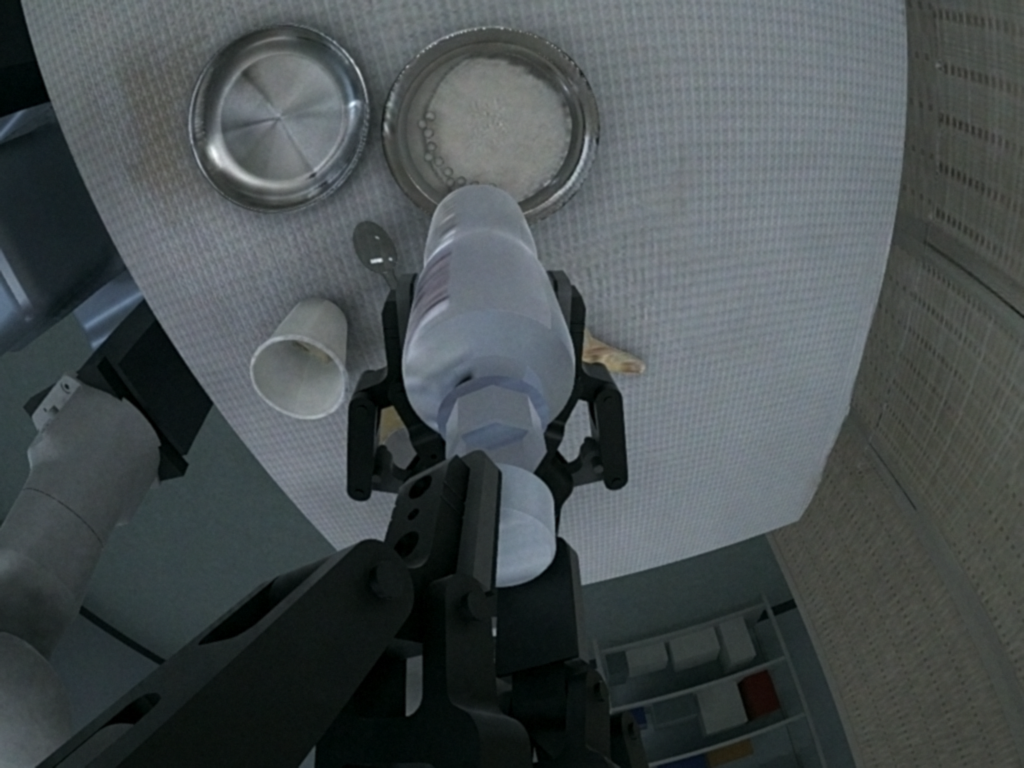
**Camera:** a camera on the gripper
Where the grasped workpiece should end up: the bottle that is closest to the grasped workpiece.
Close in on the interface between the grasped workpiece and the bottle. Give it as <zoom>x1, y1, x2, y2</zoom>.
<zoom>390, 410, 600, 620</zoom>
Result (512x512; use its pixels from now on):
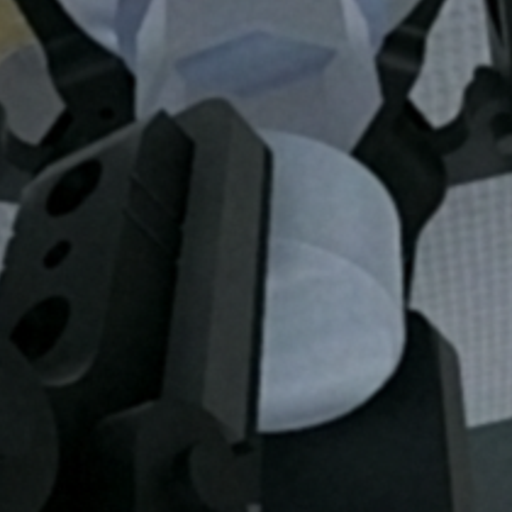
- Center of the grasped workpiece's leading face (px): (258, 235)
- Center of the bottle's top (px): (259, 112)
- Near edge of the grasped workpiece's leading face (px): (250, 128)
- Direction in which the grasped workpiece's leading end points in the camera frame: [0.03, -0.52, 0.86]
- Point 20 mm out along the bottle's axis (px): (273, 266)
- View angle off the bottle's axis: 47°
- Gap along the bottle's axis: 5.7 mm
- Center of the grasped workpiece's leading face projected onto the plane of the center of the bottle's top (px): (254, 195)
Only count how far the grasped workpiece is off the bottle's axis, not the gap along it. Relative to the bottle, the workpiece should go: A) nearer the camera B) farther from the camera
A
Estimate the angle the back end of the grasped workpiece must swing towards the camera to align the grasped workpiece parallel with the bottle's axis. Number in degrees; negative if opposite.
-8
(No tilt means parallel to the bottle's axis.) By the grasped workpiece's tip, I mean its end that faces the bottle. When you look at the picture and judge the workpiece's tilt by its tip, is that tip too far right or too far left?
The tip is too far right.
